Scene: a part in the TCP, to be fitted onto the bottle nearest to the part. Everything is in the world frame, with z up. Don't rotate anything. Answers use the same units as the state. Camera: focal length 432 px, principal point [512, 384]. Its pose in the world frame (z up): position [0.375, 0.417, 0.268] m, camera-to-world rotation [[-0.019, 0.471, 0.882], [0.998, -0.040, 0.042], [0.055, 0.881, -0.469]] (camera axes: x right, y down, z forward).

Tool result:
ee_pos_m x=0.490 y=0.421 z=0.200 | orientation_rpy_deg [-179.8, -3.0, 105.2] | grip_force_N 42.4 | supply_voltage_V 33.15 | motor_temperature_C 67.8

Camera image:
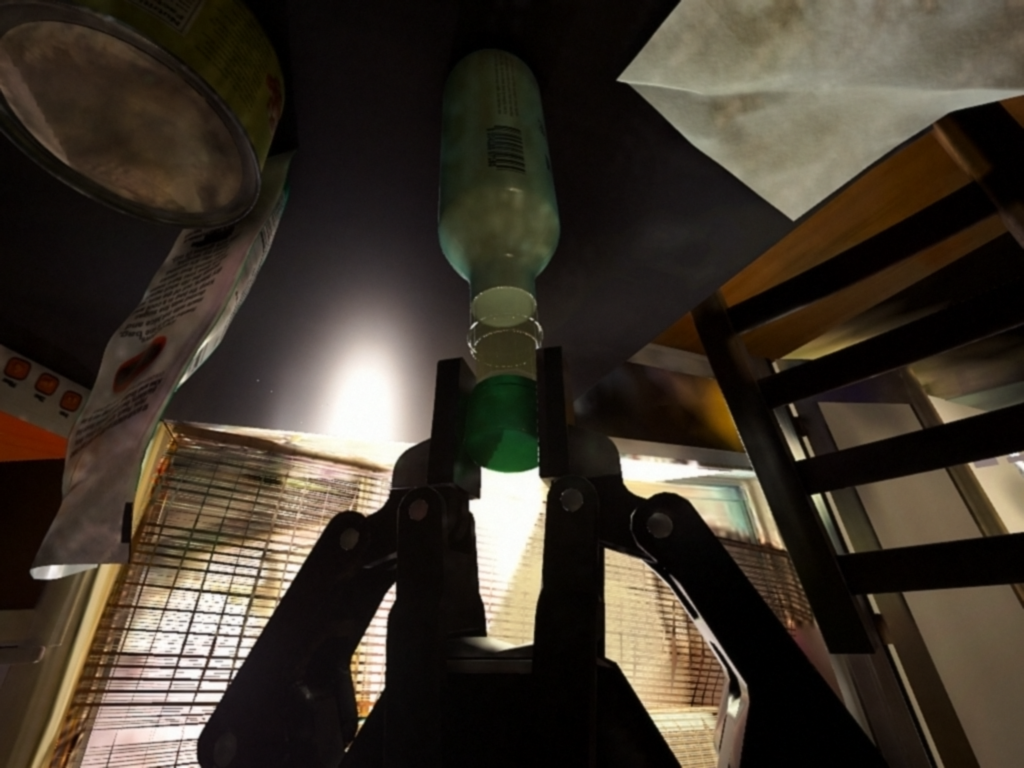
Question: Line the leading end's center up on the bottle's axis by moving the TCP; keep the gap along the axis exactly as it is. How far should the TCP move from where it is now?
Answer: x=0.004 y=0.000 z=0.000
